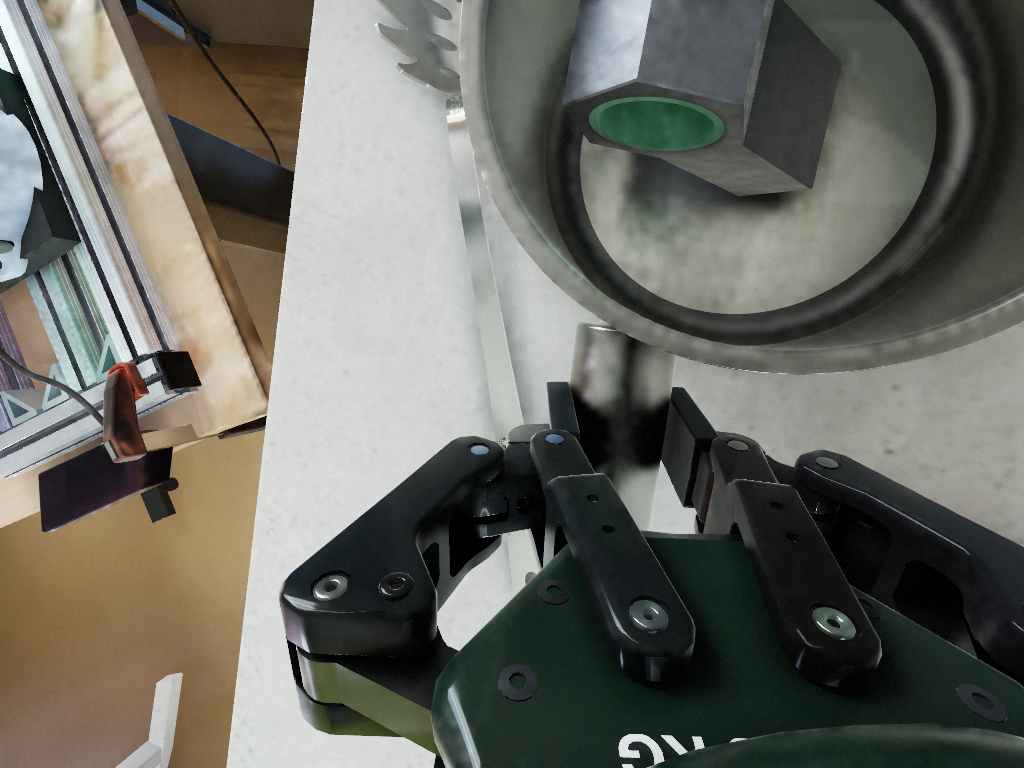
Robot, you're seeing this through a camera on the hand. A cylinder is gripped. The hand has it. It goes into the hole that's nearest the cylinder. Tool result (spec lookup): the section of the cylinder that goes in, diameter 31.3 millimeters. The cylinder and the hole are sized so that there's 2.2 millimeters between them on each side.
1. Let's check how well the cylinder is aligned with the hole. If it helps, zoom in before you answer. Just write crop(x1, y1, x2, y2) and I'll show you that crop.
crop(350, 70, 950, 670)
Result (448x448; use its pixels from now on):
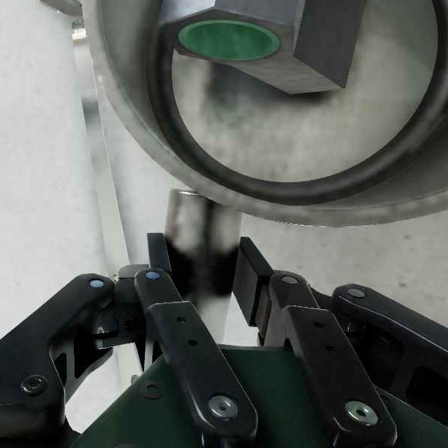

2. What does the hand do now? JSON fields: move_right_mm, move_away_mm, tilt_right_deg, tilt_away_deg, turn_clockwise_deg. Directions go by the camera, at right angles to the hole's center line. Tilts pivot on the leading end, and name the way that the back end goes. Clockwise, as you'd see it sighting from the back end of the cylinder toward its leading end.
{"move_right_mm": -3.8, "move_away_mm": 7.5, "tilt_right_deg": -3, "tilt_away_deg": -4, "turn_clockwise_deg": 0}

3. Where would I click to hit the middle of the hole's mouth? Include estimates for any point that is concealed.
(227, 42)

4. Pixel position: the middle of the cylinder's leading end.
(207, 191)

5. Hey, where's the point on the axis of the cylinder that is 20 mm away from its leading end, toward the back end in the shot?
(200, 238)

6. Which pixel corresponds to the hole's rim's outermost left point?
(184, 38)

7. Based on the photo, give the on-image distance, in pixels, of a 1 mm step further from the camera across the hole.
1.0

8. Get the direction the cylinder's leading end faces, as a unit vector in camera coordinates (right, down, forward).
[0.10, -0.98, -0.18]

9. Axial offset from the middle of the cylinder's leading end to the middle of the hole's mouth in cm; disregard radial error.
6.1 cm

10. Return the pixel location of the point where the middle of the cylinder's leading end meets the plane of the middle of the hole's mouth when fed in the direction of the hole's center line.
(238, 36)
